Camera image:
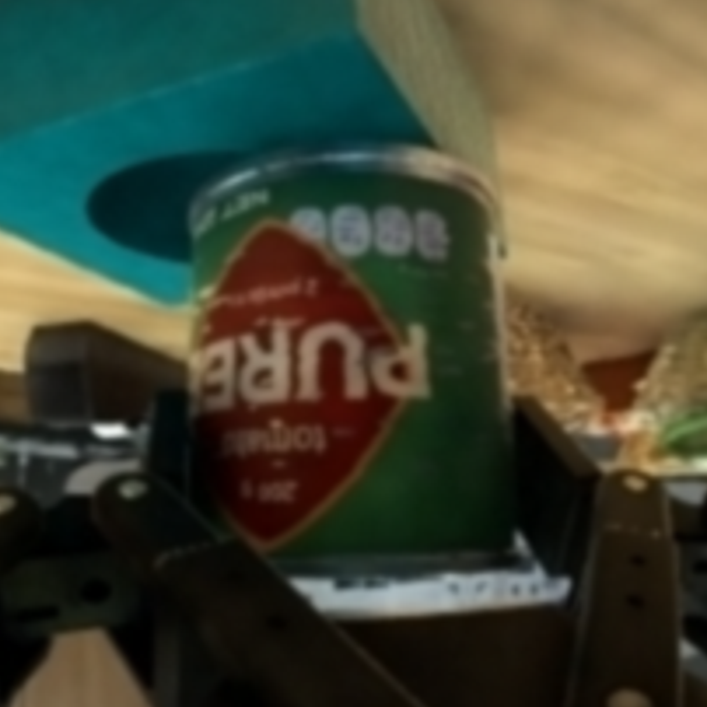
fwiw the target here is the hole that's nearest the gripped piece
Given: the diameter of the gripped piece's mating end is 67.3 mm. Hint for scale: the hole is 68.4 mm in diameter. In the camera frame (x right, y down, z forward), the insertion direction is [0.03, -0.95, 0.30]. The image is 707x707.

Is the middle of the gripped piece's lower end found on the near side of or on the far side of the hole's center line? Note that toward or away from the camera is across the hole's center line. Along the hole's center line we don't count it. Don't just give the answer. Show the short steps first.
Leading end at (342, 214), hole at (234, 219)
Gap along the axis ≈ 2.1 mm
Pushed straight in, it lands at (342, 205)
Its miss has a component of 13.3 px to the near side
Scale that way ≈ 1.74 px/mm
Offset = 13.3 / 1.74 = 7.6 mm
Answer: near side
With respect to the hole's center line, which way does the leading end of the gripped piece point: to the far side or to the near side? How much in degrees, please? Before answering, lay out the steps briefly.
If it were straight, the gripped piece would be seen about 67° from end-on
It's seen about 66° from end-on
Its back end leans 67 - 66 = 1° to the near side, so its leading end points to the far side
Answer: far side, 1 deg
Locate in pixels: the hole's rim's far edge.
(242, 267)
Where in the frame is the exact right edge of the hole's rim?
(383, 219)
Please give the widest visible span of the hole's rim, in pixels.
298 px
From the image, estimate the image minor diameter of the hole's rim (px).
116 px
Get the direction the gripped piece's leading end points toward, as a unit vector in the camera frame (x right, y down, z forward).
[0.03, -0.95, 0.32]
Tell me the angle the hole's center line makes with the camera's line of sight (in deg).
68 deg
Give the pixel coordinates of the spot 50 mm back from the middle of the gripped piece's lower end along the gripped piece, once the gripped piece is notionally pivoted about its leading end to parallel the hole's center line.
(346, 445)
